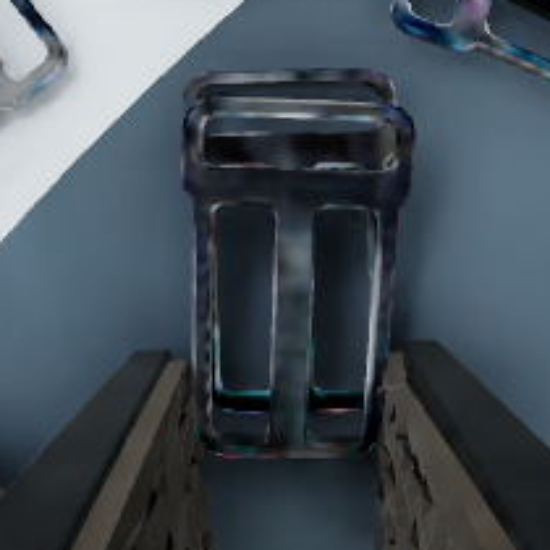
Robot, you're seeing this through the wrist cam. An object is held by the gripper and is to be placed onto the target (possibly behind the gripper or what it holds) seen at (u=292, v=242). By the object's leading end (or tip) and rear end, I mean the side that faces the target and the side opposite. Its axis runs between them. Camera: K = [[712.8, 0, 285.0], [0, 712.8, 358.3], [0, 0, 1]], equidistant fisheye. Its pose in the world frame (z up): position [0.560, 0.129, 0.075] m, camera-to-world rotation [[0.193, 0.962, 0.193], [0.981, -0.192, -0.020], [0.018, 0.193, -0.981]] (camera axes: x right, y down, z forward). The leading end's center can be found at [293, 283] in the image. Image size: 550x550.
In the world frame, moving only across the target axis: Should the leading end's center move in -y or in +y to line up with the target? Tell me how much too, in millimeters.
0.8 mm +y

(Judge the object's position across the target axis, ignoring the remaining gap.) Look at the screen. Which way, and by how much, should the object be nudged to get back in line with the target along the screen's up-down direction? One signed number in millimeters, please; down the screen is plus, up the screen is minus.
-4.0 mm

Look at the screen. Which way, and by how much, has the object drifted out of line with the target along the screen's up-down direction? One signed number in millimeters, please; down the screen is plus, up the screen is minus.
+4.0 mm

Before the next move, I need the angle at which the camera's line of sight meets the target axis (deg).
2

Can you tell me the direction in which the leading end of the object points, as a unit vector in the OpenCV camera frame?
[-0.01, -0.28, 0.96]

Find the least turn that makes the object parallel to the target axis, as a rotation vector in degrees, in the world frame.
[-1, -5, 0]

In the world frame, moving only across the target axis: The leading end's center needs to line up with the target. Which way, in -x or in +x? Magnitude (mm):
3.9 mm -x

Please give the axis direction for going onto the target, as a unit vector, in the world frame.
[0.00, 0.00, -1.00]

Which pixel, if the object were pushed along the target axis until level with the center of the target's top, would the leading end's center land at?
[292, 281]
